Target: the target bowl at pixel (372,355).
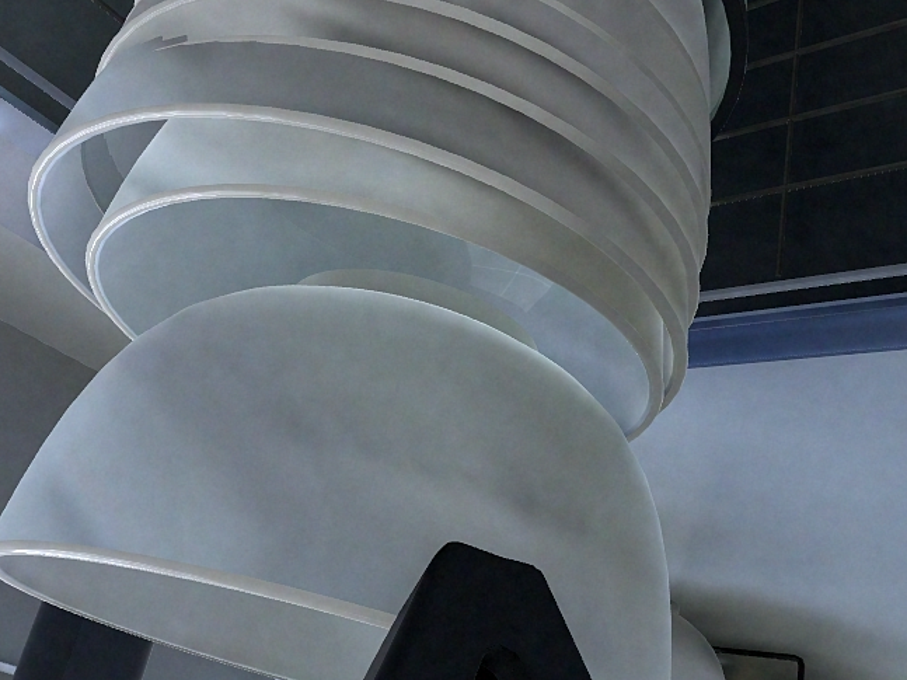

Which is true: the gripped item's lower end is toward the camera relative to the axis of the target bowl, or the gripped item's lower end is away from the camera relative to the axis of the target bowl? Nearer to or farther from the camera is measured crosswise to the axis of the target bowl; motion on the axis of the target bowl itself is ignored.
Toward
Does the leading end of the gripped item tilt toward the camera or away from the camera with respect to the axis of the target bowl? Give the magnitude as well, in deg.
0°
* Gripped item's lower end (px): [412, 336]
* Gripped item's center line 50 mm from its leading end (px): [342, 592]
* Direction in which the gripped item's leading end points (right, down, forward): [0.24, -0.90, 0.37]
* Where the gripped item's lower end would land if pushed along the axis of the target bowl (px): [414, 329]
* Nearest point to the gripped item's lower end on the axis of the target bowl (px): [371, 362]
